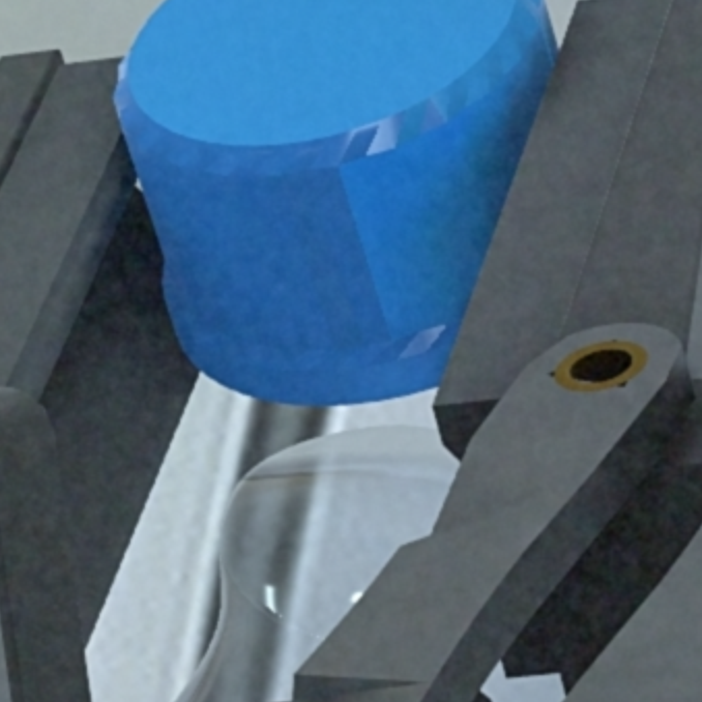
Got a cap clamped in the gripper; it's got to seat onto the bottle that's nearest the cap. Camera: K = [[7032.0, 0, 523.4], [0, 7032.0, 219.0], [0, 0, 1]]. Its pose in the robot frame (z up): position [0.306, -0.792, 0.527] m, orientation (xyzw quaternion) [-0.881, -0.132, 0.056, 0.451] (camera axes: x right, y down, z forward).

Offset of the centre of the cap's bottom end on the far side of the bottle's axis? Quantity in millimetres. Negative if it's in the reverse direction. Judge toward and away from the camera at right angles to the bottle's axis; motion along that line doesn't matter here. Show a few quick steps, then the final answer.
Lower end at (394, 265), bottle at (396, 532)
Gap along the axis ≈ 24.7 mm
Pushed straight on, it lands at (391, 536)
Its miss has a component of 4.2 px toward the camera
Scale that way ≈ 8.47 px/mm
Offset = 4.2 / 8.47 = 0.5 mm
Answer: -0.5

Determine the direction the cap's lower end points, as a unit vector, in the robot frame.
[0.25, 0.05, -0.97]

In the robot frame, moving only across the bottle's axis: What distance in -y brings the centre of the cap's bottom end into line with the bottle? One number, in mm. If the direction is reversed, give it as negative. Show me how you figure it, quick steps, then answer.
Move right ≈ 0.4 mm, along [0.96, 0.29, 0.00]
Move away from the camera ≈ 0.5 mm, along [-0.29, 0.96, 0.00]
y: 0.4 × 0.29 + 0.5 × 0.96 = 0.6 mm
Answer: -0.6

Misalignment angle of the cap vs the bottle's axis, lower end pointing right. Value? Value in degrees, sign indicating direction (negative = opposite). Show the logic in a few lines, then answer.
Lower end at (394, 265)
20 mm back along its center line: (324, 37)
If it were straight, that would be at (397, 34)
The difference has a component of 73.2 px left
At about 14.32 px/mm, that's 73.2 / 14.32 = 5.1 mm
Its rear end leans asin(5.1 / 20) = 15° that way, so its lower end points right
Answer: 15

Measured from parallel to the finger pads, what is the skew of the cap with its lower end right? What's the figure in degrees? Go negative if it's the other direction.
0

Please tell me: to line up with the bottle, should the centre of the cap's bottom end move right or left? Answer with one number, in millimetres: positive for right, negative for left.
0.4

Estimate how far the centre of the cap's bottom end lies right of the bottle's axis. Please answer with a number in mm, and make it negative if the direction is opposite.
-0.4

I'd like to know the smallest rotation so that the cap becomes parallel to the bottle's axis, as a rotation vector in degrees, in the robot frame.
[-3, 15, 0]

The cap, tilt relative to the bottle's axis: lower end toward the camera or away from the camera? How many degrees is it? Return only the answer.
1° toward

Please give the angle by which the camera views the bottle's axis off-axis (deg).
52

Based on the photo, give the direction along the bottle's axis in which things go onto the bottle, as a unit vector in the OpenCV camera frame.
[-0.02, 0.81, 0.59]

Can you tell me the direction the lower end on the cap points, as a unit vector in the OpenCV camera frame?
[0.24, 0.80, 0.55]
